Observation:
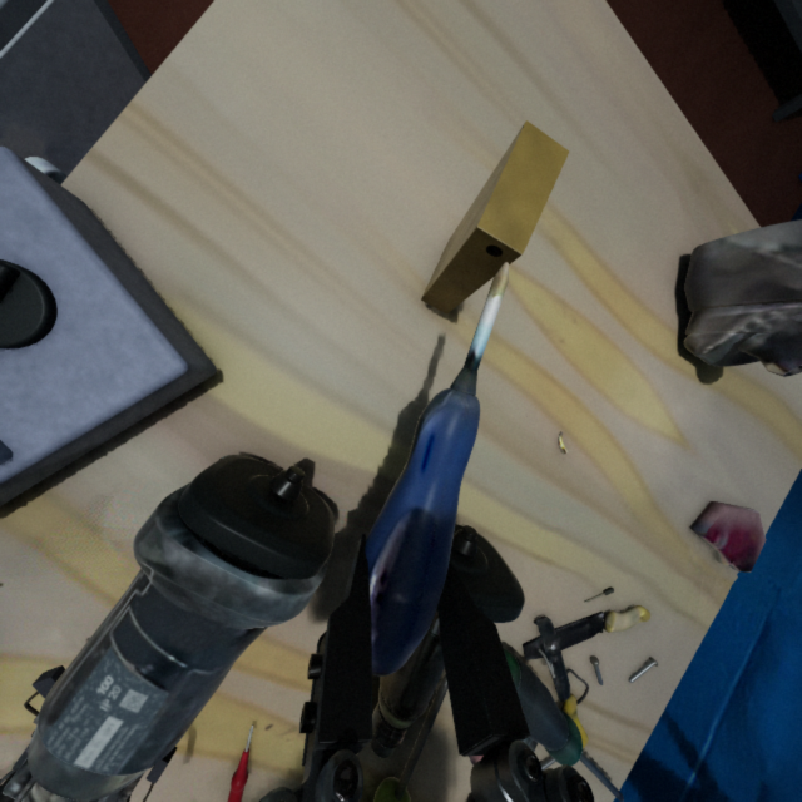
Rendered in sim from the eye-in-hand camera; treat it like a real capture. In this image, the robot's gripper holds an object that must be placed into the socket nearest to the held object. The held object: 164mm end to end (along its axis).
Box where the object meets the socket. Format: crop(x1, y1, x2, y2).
crop(440, 200, 590, 350)
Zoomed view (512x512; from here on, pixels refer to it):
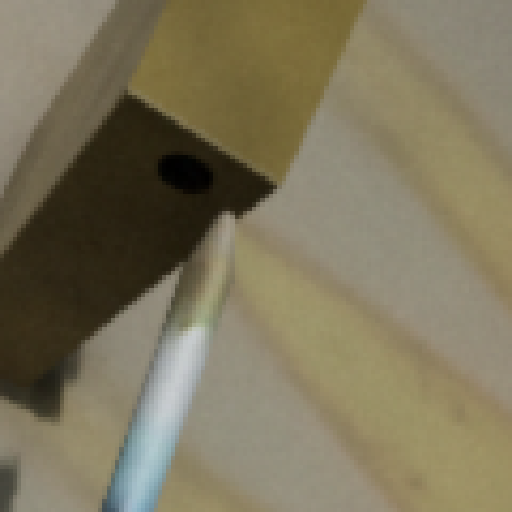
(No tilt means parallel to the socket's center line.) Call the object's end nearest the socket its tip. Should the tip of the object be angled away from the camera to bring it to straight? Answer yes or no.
yes
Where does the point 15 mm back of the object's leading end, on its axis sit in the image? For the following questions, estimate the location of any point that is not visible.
(183, 352)
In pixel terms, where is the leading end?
(227, 214)
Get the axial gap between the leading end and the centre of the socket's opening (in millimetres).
8
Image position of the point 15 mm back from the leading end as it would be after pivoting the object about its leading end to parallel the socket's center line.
(171, 339)
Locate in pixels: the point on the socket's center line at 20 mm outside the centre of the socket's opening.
(114, 327)
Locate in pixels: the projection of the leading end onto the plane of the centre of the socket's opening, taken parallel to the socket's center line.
(256, 149)
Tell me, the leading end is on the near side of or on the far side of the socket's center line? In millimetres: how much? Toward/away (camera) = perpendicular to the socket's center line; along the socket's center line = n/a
8 mm to the near side
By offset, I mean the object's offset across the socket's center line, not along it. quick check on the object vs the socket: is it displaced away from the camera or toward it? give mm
toward the camera, 8 mm
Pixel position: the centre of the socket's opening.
(184, 173)
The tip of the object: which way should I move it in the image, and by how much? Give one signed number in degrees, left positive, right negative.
-7°
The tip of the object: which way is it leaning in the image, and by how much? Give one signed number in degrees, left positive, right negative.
7°
